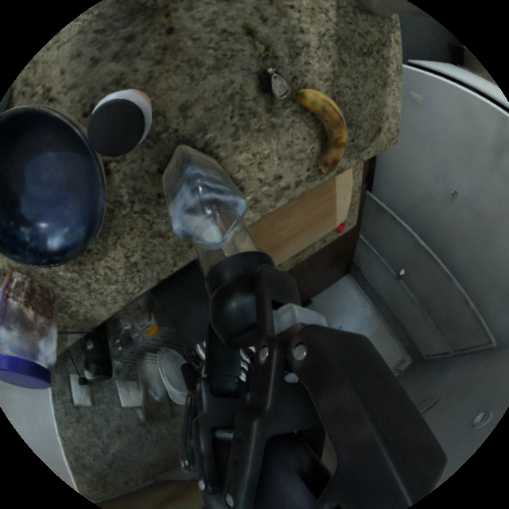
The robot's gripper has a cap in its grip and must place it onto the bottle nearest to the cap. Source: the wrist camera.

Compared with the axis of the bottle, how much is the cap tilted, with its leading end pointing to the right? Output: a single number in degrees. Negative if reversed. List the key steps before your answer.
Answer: Leading end at (240, 275)
30 mm back along its center line: (256, 316)
If it were straight, that would be at (260, 314)
The difference has a component of 4.7 px to the left
At about 1.71 px/mm, that's 4.7 / 1.71 = 2.7 mm
Its back end leans asin(2.7 / 30) = 5° that way, so its leading end points to the right
Answer: 5
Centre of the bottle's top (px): (237, 270)
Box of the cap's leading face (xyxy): [204, 250, 273, 295]
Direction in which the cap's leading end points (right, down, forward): [-0.34, -0.73, 0.59]
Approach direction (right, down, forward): [-0.43, -0.70, 0.57]
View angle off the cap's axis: 58°
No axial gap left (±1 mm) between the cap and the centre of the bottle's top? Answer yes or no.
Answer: No
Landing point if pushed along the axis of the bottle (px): (236, 268)
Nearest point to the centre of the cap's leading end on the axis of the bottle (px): (241, 277)
